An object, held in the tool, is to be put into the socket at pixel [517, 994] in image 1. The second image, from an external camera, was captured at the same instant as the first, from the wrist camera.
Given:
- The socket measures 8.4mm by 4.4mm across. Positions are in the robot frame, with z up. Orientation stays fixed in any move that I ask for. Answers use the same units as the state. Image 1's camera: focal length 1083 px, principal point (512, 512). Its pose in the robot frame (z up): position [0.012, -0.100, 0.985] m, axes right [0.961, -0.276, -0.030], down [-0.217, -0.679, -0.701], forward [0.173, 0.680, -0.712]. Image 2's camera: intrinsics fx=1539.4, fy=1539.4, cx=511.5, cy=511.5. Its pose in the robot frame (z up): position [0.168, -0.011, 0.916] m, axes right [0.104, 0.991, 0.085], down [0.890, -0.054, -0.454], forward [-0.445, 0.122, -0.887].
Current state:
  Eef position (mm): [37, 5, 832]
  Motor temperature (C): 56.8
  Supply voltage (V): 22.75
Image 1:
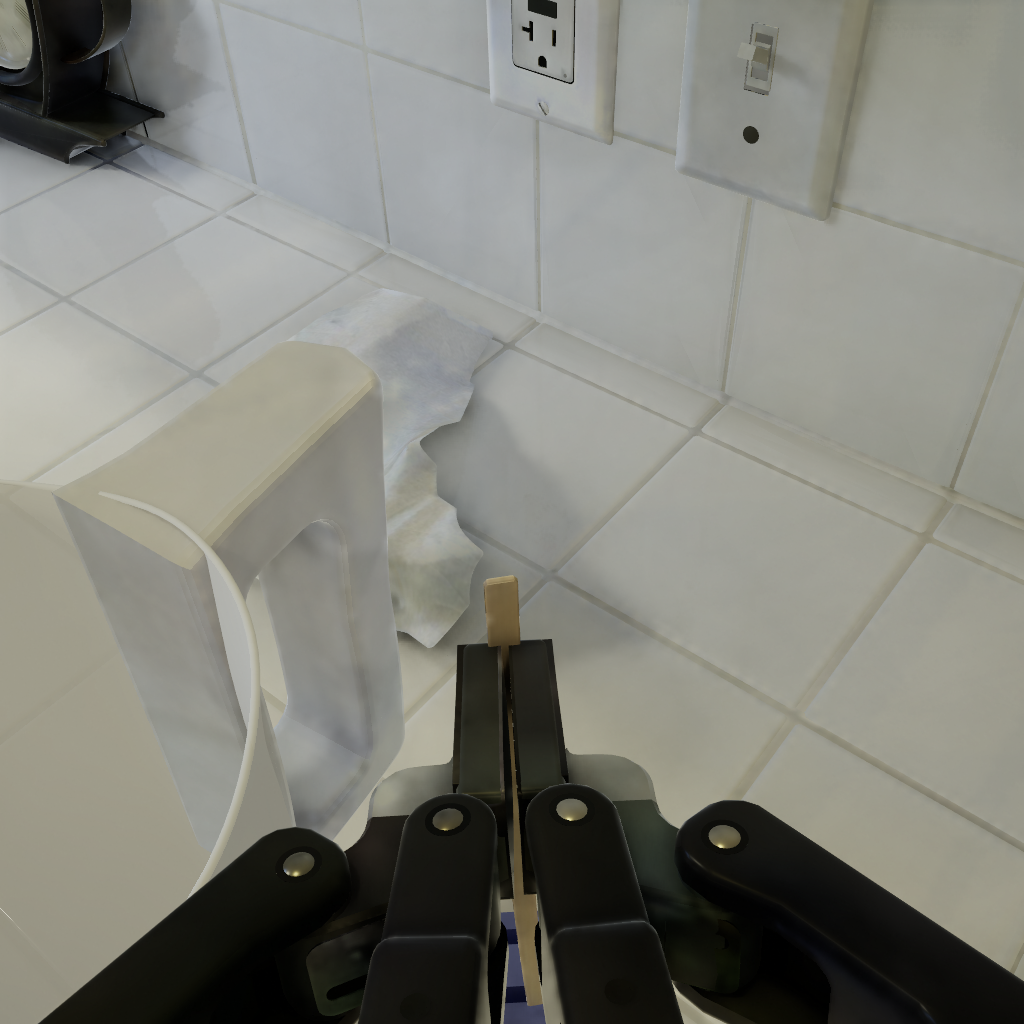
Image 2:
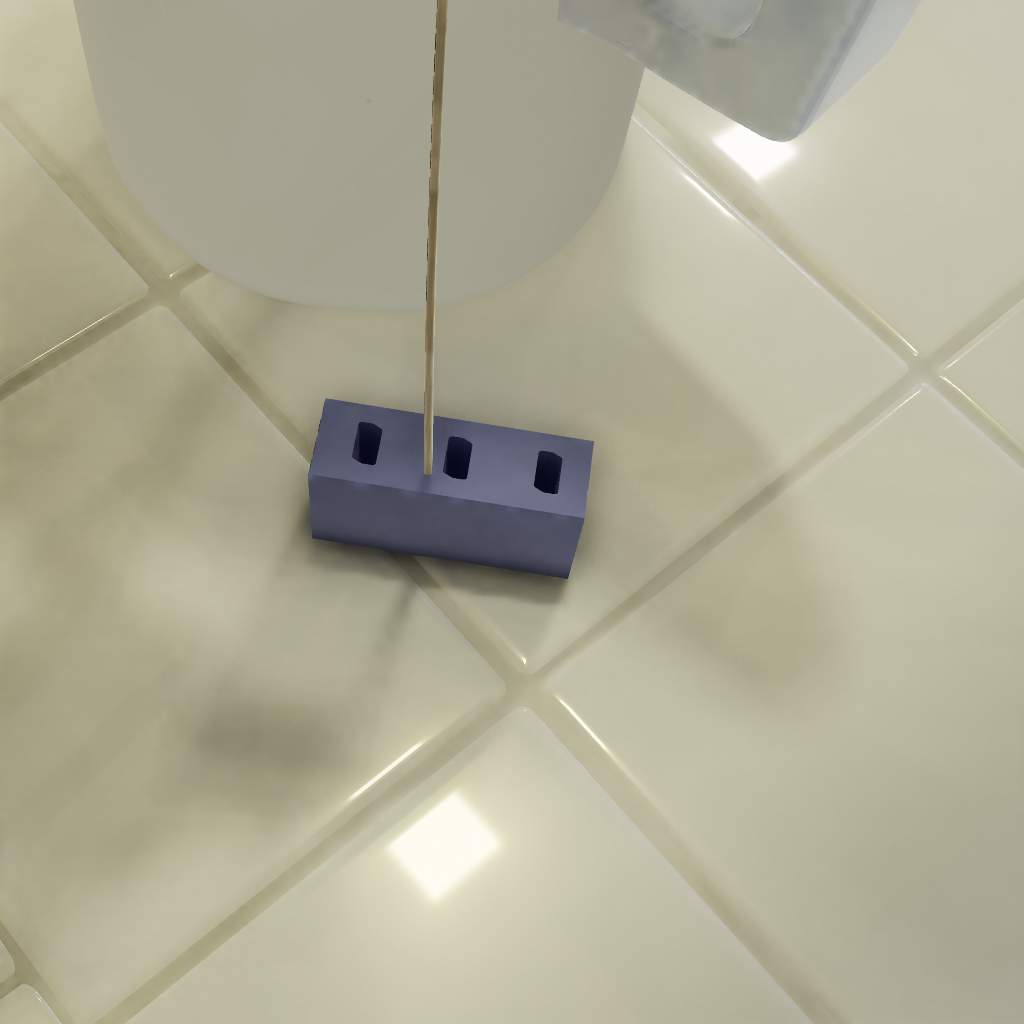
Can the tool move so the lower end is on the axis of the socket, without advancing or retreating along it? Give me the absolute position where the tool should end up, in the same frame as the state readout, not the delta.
[33, 11, 832]
